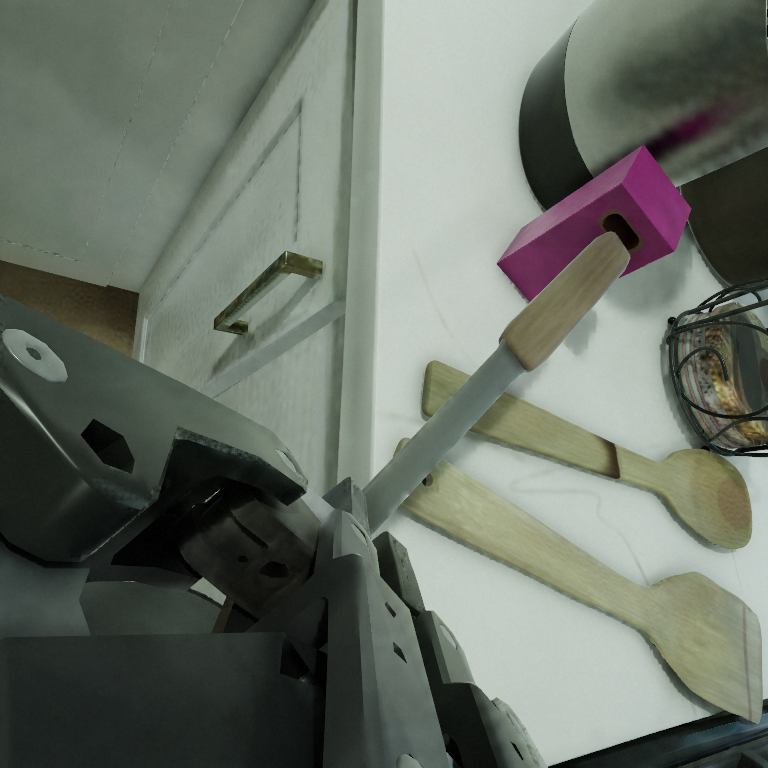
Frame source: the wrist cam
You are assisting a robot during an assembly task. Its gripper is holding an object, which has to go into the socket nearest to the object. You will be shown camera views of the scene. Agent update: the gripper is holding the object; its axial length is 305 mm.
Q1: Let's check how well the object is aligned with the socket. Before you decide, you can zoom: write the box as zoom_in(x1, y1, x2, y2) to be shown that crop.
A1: zoom_in(510, 180, 720, 390)
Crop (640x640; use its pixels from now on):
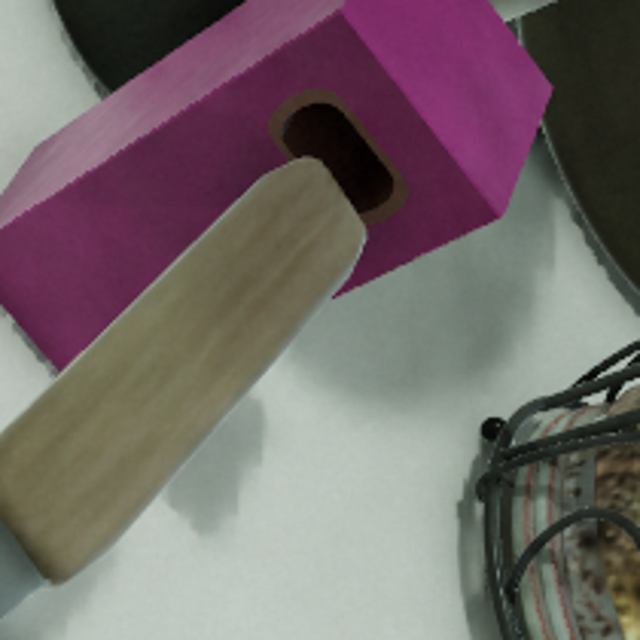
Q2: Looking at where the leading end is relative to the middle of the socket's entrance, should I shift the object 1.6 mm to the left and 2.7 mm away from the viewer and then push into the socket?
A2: Not yet. Swing the object's back end 9° to the right and 4° away from the viewer, pivoting on its leading end. Then make that move, and guide it straight in.
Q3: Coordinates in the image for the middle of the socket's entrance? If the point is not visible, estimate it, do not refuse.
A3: x=337, y=159
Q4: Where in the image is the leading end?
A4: x=327, y=202
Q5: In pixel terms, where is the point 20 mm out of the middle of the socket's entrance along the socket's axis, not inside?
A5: x=302, y=228
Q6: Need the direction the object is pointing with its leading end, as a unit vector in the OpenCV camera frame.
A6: [0.63, -0.55, 0.55]
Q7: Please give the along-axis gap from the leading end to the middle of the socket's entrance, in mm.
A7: 15.6
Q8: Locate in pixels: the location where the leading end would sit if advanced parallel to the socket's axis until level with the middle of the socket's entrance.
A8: x=354, y=149
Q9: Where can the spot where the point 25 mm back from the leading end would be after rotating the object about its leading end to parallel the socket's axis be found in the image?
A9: x=281, y=295
